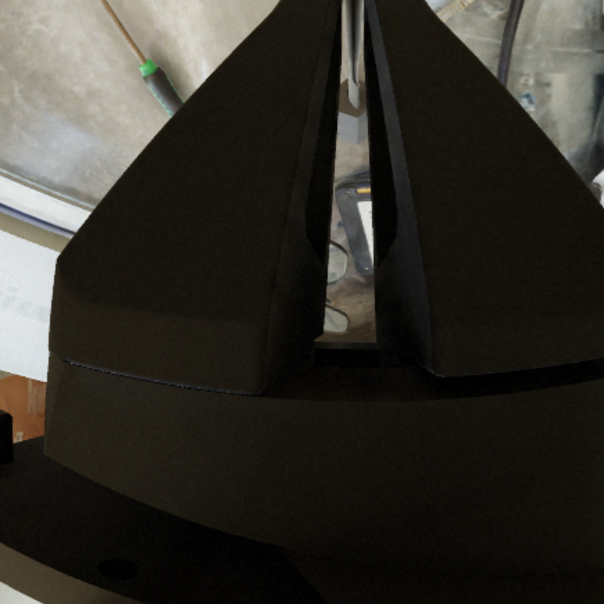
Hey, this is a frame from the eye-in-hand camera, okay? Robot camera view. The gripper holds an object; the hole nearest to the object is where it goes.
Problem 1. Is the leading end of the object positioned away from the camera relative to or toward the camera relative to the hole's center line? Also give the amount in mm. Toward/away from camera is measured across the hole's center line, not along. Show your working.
Leading end at (353, 105), hole at (353, 97)
Gap along the axis ≈ 0.2 mm
Pushed straight in, it lands at (353, 105)
Its miss has a component of 8.2 px toward the camera
Scale that way ≈ 2.27 px/mm
Offset = 8.2 / 2.27 = 3.6 mm
So: 3.6 mm toward
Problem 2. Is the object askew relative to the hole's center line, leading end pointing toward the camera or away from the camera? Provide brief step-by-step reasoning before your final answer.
Leading end at (353, 105)
50 mm back along its center line: (353, 56)
If it were straight, that would be at (352, 45)
The difference has a component of 11.0 px toward the camera
At about 2.91 px/mm, that's 11.0 / 2.91 = 3.8 mm
Its tail end leans asin(3.8 / 50) = 4° that way, so its leading end points away from the camera
So: away
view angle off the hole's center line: 22°
